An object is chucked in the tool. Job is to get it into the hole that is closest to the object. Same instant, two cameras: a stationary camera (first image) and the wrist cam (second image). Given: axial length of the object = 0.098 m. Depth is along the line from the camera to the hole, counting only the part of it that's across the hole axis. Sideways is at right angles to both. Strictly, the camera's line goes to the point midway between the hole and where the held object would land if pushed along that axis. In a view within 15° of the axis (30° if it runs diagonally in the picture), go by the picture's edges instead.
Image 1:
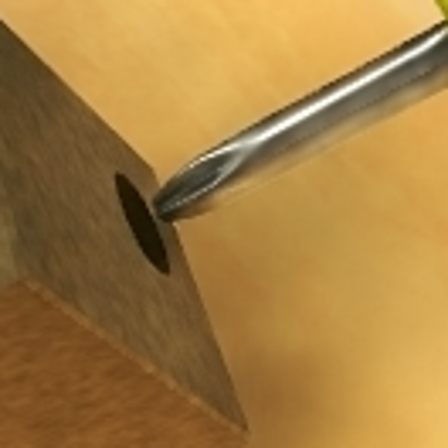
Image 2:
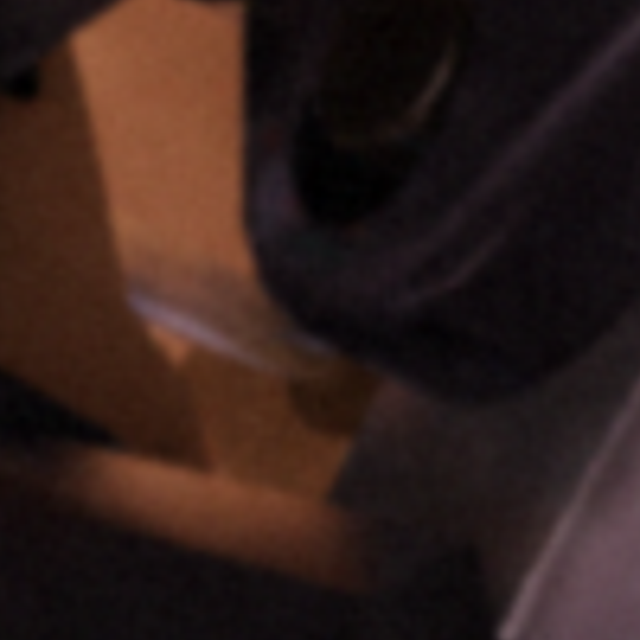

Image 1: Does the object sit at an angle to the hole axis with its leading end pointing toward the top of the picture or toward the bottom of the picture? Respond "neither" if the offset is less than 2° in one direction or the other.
neither
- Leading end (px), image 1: (157, 211)
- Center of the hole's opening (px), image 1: (142, 223)
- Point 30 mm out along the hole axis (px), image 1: (390, 97)
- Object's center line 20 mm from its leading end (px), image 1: (320, 124)
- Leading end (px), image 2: (332, 357)
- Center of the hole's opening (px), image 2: (350, 360)
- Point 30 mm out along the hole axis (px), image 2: (60, 217)
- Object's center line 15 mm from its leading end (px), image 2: (191, 292)
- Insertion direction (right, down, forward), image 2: [0.65, 0.29, 0.71]
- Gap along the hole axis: 2.2 mm
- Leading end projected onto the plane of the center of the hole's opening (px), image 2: (351, 366)
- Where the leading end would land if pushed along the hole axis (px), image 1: (139, 220)
